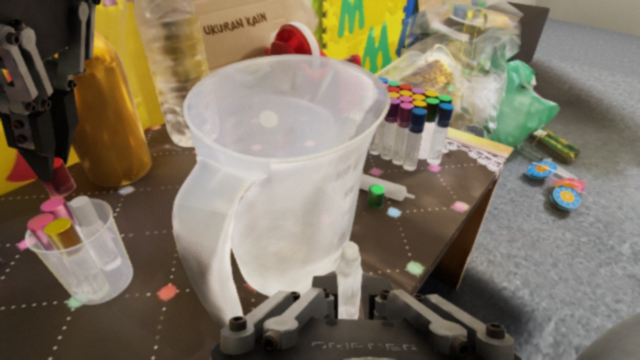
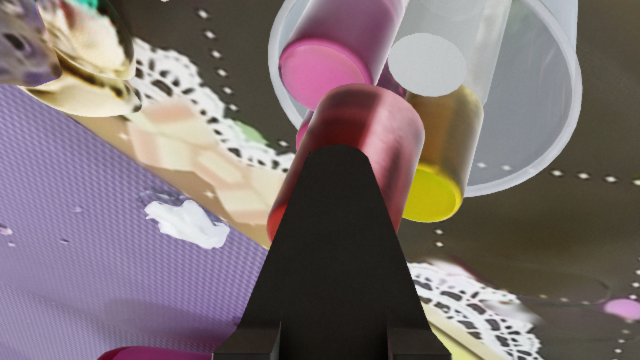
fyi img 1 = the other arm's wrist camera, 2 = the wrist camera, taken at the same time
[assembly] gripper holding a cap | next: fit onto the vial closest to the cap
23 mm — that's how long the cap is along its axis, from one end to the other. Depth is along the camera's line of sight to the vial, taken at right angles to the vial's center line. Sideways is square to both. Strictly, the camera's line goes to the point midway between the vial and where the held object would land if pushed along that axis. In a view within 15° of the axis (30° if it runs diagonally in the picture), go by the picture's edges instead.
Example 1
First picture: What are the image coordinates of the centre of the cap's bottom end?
(62, 189)
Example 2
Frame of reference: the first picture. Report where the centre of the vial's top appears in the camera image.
(79, 201)
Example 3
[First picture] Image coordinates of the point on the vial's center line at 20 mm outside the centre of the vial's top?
(68, 180)
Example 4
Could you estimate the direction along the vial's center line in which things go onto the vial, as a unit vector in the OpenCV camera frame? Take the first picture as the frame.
[0.00, 0.79, 0.61]
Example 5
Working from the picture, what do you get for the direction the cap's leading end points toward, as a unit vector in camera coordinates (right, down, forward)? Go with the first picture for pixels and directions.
[0.00, 0.79, 0.61]
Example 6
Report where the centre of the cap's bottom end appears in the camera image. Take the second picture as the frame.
(369, 126)
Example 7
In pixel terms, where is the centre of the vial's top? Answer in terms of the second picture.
(426, 66)
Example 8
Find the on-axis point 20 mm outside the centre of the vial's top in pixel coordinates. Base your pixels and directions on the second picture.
(396, 156)
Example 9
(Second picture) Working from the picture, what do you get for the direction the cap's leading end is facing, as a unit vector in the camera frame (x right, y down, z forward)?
[0.30, -0.73, 0.62]
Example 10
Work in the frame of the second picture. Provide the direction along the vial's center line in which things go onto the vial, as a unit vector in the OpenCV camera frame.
[0.30, -0.73, 0.62]
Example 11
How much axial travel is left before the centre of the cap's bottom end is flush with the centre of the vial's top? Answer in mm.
13.1 mm
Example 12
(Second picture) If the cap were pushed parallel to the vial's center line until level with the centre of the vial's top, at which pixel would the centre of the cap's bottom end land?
(390, 71)
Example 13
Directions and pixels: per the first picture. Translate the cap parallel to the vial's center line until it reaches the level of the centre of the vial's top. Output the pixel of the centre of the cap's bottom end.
(70, 203)
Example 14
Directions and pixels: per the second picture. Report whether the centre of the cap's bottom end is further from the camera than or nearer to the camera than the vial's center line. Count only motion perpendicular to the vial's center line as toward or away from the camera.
Further
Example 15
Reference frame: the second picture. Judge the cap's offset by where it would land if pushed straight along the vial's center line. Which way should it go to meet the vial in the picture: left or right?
Right
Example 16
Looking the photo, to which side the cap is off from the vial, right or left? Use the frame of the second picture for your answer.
Left
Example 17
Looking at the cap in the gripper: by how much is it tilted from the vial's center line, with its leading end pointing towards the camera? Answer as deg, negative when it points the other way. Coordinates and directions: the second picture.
0
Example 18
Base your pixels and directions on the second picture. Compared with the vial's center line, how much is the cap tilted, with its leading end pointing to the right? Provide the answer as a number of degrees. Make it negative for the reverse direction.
0
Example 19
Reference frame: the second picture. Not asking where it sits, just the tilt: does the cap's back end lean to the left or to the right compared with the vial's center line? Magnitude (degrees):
0°
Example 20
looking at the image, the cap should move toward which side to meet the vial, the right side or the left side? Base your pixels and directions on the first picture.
the right side
